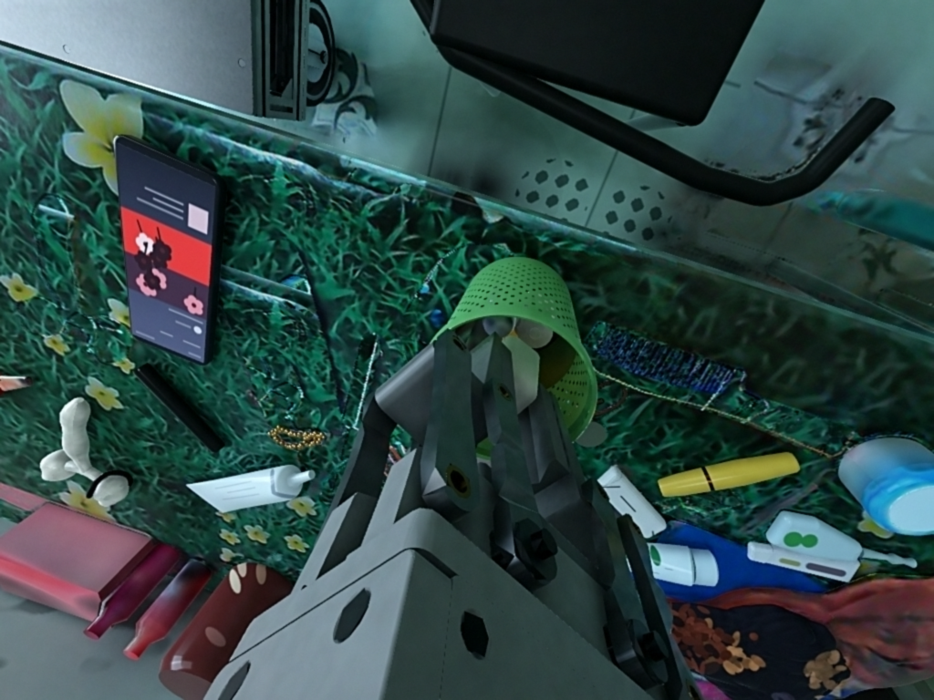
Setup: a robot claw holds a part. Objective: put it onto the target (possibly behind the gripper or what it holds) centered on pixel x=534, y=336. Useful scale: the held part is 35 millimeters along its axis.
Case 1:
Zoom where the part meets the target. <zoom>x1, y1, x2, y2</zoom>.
<zoom>450, 300, 550, 400</zoom>
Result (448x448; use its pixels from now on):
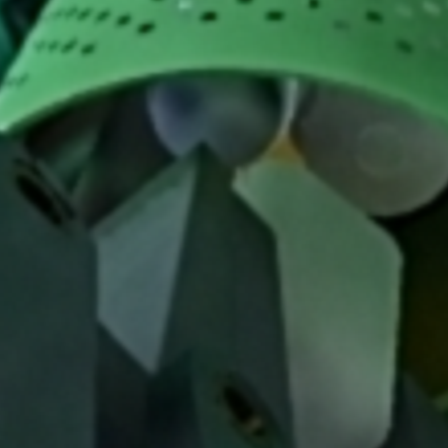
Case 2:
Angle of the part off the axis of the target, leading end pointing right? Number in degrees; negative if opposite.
1
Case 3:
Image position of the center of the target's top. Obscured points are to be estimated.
[380, 162]
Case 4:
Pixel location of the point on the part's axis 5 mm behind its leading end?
[285, 278]
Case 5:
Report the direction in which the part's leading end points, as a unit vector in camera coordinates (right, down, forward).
[0.19, -0.47, 0.86]
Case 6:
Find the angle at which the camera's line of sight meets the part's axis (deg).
30°
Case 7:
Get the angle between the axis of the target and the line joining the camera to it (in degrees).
25°
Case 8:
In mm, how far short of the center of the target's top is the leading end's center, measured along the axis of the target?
28.4 mm
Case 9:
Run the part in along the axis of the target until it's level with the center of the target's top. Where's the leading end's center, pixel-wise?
[302, 151]
